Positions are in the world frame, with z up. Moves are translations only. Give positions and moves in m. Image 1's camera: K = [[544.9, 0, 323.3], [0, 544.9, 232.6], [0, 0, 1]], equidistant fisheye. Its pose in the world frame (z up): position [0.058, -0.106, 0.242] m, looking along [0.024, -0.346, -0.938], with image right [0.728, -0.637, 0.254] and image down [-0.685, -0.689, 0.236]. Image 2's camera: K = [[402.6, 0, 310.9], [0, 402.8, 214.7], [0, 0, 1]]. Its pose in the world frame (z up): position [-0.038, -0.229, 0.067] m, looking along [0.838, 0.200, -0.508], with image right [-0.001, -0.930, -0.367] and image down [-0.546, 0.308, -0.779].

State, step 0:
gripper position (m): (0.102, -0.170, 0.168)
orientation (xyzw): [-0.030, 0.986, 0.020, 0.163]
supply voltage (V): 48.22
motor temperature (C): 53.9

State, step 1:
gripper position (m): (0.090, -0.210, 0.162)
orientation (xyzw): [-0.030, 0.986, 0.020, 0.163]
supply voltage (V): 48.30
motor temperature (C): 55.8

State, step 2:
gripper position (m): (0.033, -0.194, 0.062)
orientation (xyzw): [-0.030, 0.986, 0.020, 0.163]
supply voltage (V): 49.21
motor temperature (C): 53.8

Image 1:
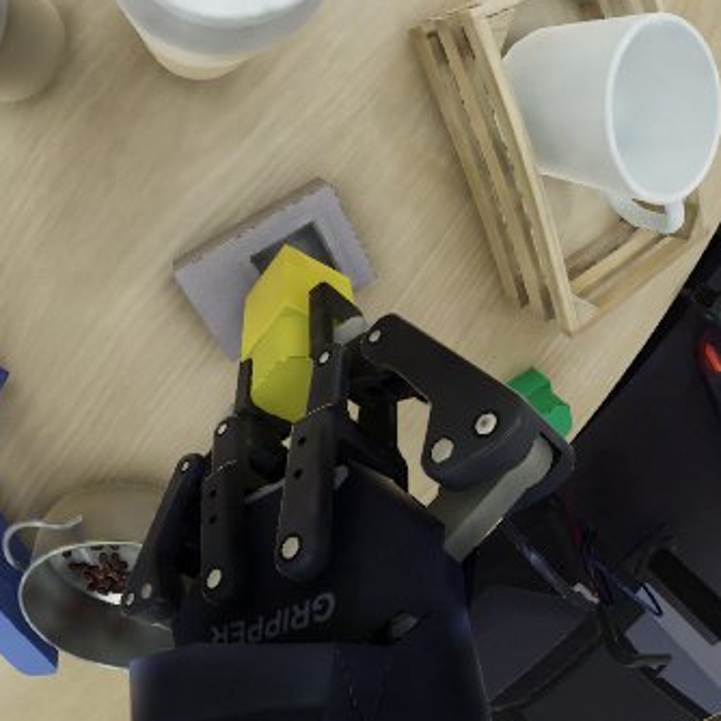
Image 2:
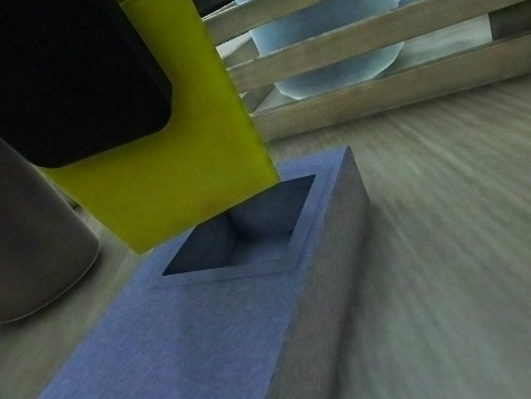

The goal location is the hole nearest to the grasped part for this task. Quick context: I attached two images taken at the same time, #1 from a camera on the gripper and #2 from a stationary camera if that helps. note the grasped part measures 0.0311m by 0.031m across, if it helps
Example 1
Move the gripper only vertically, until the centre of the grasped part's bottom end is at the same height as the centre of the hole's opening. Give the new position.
(0.033, -0.194, 0.043)

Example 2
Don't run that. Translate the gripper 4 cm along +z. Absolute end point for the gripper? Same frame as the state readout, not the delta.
(0.033, -0.194, 0.102)
